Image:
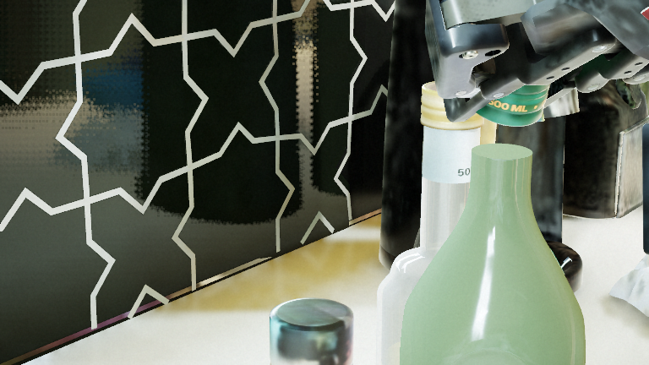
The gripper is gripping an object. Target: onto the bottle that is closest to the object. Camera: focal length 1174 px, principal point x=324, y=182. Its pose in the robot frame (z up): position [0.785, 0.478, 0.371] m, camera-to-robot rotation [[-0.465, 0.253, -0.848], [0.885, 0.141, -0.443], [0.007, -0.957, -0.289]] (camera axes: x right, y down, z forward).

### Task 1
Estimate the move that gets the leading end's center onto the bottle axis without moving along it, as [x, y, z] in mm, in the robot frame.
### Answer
[-0.1, 0.0, 0.0]
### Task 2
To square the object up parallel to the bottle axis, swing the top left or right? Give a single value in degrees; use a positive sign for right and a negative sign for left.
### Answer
-11
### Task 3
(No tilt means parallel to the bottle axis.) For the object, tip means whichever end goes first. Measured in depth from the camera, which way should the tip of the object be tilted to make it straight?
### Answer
Toward the camera
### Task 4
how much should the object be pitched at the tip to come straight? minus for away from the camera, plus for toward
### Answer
+17°
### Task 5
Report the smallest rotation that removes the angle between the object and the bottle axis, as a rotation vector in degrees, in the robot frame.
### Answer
[15, -12, 0]
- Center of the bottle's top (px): x=501, y=151
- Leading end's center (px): x=504, y=107
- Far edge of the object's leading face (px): x=507, y=89
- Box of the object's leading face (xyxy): [467, 88, 541, 128]
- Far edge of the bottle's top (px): x=502, y=143
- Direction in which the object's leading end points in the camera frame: [-0.14, 0.81, 0.57]
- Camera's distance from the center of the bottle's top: 49.5 cm
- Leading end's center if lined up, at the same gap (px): x=504, y=107
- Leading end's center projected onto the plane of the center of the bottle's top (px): x=501, y=151
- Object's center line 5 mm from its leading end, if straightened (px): x=504, y=95
